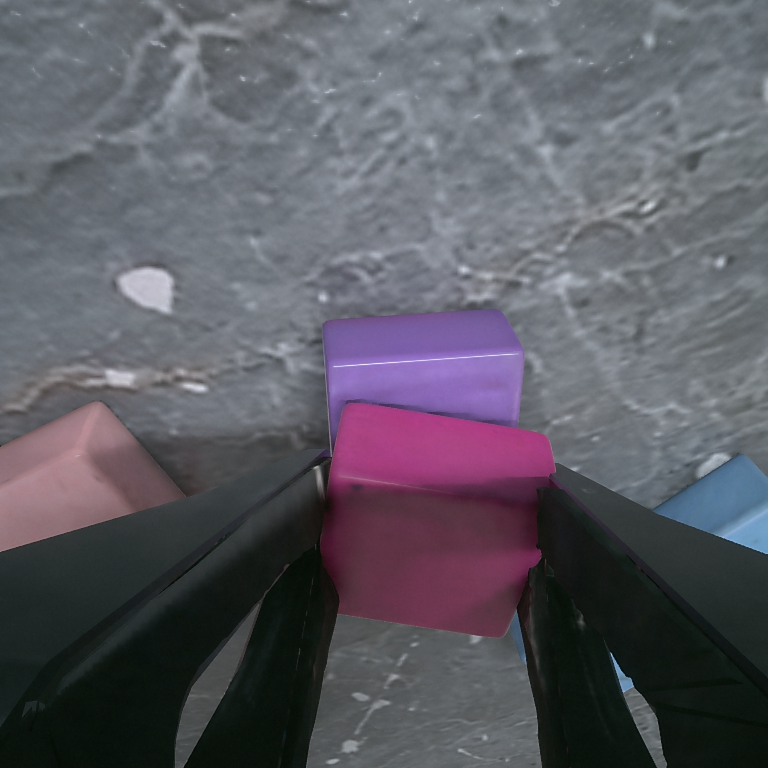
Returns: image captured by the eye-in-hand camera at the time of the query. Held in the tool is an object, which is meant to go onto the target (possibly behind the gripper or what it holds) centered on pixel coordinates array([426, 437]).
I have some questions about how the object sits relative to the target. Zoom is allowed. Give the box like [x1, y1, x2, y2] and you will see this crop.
[200, 260, 570, 630]
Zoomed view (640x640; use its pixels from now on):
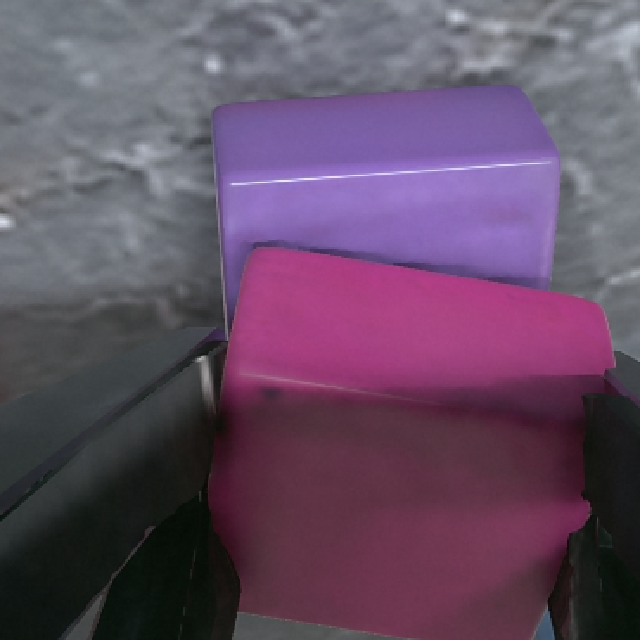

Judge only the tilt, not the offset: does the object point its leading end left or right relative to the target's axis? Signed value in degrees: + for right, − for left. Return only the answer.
+12

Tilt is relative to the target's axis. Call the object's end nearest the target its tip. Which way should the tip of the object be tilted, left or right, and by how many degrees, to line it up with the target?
Left, 12 degrees

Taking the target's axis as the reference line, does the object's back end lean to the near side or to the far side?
far side

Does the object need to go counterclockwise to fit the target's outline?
Yes

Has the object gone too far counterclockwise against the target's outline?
No

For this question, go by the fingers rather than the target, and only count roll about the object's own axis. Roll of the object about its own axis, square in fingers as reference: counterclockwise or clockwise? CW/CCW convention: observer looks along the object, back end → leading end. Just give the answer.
clockwise

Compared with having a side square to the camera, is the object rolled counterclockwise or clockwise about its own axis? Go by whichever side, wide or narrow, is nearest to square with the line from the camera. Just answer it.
clockwise

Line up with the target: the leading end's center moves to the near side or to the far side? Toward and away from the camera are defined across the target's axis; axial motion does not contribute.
near side

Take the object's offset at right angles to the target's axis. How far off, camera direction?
6 mm too far from the camera.

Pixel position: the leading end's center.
(395, 393)

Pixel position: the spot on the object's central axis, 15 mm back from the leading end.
(391, 527)

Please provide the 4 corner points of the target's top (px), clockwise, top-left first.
(215, 179), (568, 153), (540, 415), (234, 443)

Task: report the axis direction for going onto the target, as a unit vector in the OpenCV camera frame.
[-0.12, -0.52, 0.85]

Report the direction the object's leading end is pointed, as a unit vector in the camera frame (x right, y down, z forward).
[0.08, -0.60, 0.80]

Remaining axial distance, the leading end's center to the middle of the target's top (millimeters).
5 mm

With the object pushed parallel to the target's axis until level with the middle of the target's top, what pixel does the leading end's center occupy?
(386, 360)

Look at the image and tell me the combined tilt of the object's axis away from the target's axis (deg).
12 degrees
